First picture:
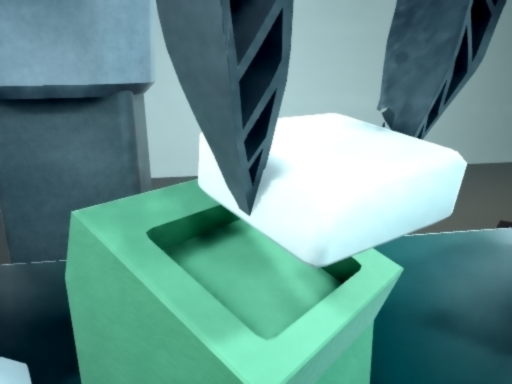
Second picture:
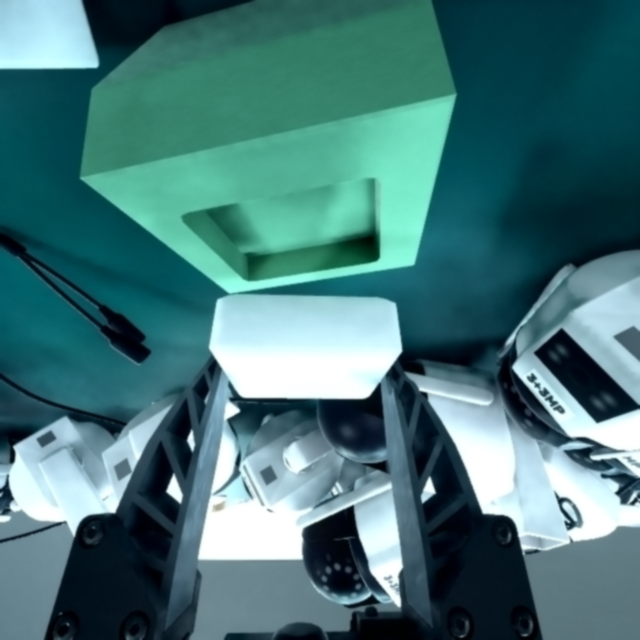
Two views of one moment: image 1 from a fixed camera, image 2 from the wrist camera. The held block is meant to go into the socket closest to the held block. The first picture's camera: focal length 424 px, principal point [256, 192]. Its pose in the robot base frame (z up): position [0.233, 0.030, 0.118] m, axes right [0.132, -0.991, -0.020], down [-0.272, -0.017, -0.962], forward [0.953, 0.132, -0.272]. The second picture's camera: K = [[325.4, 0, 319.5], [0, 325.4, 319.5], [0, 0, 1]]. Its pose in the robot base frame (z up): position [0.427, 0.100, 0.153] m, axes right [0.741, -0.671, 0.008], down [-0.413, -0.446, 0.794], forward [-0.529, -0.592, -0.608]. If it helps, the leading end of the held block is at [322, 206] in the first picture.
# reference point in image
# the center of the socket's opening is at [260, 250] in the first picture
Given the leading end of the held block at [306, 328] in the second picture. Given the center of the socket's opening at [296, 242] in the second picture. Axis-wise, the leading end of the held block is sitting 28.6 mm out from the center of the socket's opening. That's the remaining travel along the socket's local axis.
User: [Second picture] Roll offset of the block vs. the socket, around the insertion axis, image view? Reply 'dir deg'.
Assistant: cw 14
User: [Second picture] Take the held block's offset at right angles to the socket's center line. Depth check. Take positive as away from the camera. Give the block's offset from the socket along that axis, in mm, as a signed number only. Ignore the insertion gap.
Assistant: +15
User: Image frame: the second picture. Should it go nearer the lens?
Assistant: Yes
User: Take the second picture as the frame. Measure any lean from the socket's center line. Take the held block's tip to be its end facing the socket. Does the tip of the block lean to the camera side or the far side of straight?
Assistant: It leans to the far side, by 12°.
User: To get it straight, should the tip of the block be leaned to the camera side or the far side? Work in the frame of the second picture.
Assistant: Lean it 12° to the camera side.
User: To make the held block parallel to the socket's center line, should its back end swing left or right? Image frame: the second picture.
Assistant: Right
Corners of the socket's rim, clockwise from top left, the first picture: [141, 231], [257, 192], [365, 266], [266, 344]
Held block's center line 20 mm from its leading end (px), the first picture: [332, 142]
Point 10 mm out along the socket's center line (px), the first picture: [269, 227]
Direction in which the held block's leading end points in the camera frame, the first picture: [-0.09, 0.92, 0.39]
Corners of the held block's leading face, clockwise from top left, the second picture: [220, 291], [393, 295], [366, 353], [244, 351]
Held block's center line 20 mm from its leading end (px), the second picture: [305, 378]
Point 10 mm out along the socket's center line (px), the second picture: [298, 267]
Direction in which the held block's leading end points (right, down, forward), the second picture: [-0.01, -0.88, 0.47]
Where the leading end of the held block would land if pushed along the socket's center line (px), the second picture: [301, 261]
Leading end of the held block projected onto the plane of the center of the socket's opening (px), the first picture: [291, 277]
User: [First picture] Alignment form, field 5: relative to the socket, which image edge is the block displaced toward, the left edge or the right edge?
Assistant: Right edge
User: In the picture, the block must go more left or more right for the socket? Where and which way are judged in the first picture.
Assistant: More left
